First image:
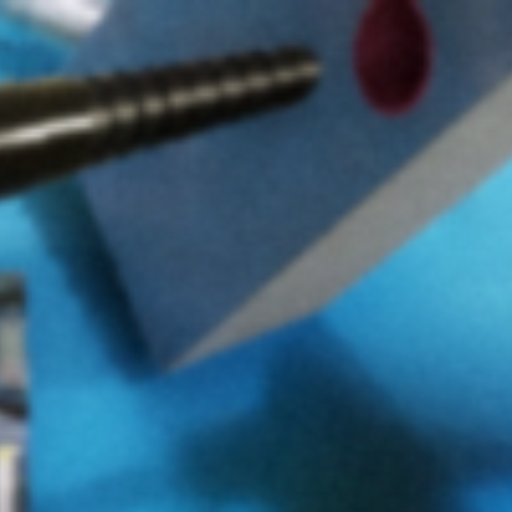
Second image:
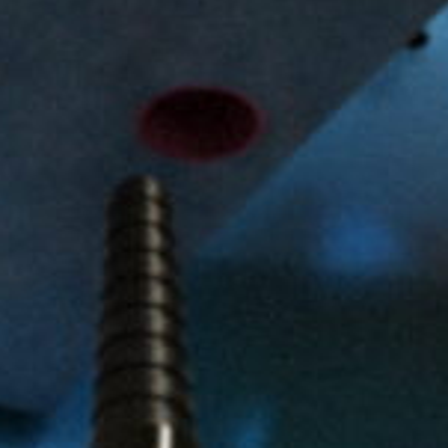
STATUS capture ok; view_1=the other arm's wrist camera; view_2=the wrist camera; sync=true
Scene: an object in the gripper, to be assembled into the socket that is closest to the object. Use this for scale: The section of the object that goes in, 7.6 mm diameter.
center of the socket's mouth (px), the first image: (392, 55)
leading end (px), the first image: (305, 72)
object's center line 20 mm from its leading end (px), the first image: (172, 103)
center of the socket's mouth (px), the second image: (199, 124)
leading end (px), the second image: (139, 191)
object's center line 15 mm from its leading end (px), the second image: (140, 292)
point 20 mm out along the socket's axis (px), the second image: (202, 274)
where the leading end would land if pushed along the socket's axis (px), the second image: (139, 146)
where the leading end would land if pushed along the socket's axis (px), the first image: (349, 55)

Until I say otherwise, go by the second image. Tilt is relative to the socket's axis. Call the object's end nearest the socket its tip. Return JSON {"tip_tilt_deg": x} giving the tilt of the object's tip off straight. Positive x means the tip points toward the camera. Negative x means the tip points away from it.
{"tip_tilt_deg": -9}

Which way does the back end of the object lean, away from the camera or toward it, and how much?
Toward the camera, 9 degrees.

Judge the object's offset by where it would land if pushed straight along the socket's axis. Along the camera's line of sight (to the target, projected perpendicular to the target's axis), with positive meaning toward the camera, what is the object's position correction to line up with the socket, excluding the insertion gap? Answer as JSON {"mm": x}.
{"mm": 3.7}

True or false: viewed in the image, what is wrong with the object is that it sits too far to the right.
False

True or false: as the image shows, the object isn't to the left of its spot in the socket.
False

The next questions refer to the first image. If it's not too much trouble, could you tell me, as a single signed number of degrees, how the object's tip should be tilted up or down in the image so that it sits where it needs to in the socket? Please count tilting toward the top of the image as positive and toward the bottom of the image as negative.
+6°

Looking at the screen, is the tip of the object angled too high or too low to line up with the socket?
Too low
